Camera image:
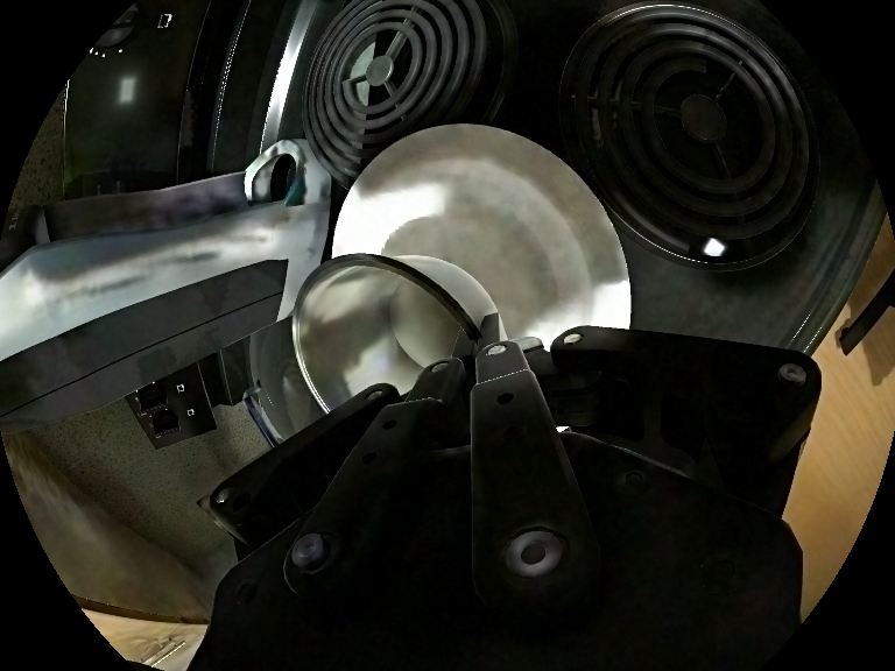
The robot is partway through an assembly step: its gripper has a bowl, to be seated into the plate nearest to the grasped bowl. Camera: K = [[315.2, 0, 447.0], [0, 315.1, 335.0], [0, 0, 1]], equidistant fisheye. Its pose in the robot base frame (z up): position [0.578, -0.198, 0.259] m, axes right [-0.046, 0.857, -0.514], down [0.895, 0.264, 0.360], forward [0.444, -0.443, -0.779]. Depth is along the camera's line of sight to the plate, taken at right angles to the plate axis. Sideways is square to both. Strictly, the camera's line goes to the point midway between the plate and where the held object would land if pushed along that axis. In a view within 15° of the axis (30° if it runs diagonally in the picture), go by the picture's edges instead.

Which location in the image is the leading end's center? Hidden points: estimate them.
(438, 324)

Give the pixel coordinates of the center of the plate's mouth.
(442, 303)

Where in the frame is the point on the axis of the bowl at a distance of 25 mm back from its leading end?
(417, 344)

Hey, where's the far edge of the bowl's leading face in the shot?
(399, 347)

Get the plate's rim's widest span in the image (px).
286

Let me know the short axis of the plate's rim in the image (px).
242

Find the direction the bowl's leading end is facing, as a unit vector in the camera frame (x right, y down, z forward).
[0.41, -0.41, 0.82]

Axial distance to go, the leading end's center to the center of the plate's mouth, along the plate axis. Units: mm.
36.0 mm

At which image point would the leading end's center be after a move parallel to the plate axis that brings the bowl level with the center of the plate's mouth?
(468, 306)

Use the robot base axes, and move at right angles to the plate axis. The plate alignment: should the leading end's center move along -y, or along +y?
-y

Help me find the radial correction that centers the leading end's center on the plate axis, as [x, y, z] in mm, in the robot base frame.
[2.7, -20.1, 0.0]

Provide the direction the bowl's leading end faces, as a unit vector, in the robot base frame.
[-0.03, -0.12, -0.99]

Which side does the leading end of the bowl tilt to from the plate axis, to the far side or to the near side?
Far side

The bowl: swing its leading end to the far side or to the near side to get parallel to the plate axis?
Near side

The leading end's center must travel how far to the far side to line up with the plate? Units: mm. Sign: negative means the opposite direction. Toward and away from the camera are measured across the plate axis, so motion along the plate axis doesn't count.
+17.4

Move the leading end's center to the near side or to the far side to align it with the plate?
Far side
